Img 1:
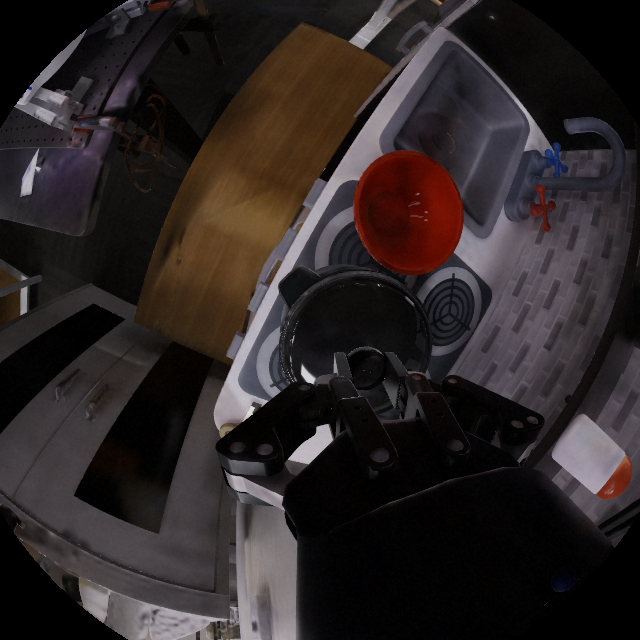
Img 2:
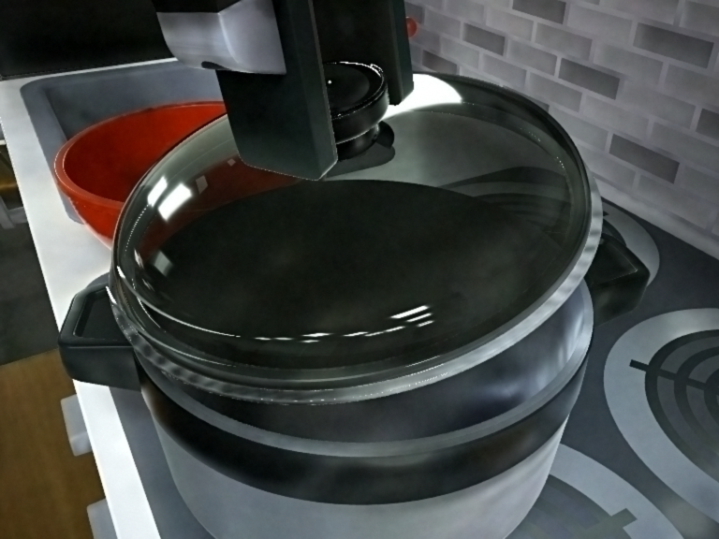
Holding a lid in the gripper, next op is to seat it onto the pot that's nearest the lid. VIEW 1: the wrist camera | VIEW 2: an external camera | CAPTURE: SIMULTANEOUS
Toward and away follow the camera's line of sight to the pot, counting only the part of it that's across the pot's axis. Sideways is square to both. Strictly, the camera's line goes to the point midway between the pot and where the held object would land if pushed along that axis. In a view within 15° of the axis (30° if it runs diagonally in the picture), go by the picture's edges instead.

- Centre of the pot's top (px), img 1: [352, 341]
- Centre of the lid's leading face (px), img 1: [358, 350]
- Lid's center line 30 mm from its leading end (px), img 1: [364, 367]
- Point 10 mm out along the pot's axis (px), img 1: [355, 346]
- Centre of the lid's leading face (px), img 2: [348, 217]
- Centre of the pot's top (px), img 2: [353, 278]
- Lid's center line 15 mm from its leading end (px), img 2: [337, 167]
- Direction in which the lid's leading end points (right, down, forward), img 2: [0.17, 0.76, 0.63]
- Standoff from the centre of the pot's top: 18.9 mm
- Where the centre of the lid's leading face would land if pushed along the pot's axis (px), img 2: [348, 279]
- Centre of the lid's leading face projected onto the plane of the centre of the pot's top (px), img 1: [351, 340]

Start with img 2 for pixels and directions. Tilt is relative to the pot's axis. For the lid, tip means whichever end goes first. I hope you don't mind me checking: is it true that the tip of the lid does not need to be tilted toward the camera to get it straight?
No

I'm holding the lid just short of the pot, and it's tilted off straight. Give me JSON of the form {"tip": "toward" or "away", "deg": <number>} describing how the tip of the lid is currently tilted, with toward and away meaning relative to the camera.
{"tip": "away", "deg": 6.3}

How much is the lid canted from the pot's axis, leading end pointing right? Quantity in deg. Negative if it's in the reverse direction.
+9.8

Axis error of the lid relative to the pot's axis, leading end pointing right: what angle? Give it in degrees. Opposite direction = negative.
+9.8

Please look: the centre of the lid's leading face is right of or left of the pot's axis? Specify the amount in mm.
Left, 1.3 mm

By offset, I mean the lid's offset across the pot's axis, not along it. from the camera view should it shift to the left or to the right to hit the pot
to the right
